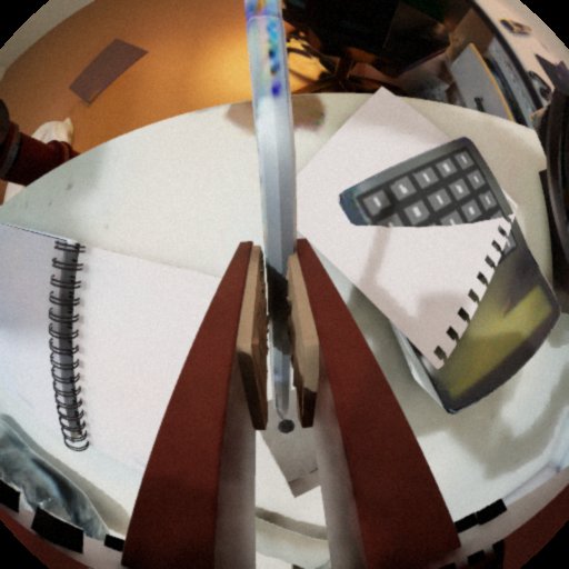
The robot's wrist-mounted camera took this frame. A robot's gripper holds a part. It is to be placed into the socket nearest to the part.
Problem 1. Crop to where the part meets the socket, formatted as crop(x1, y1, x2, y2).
crop(240, 360, 360, 480)
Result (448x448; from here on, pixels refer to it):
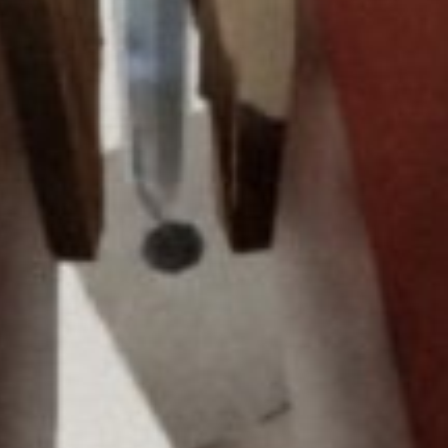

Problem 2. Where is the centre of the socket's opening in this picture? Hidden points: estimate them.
(173, 246)

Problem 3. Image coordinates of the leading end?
(160, 219)

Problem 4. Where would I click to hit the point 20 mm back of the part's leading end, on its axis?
(155, 145)

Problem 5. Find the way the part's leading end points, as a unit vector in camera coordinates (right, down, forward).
[0.03, 0.83, 0.56]

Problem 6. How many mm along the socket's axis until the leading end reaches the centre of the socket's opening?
11 mm

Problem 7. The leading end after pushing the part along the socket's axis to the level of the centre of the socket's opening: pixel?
(173, 263)

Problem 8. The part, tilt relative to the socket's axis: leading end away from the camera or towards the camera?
away

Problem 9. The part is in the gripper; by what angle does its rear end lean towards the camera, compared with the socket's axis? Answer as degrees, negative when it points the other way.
10

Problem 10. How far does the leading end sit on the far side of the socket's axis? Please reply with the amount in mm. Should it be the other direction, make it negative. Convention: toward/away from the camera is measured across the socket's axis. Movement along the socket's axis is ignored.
-3

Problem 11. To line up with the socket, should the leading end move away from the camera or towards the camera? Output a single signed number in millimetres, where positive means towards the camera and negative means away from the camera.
-3

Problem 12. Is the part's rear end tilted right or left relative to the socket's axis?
right

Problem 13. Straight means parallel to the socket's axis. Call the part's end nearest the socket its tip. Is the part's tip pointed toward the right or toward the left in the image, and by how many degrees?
Toward the left, 5°
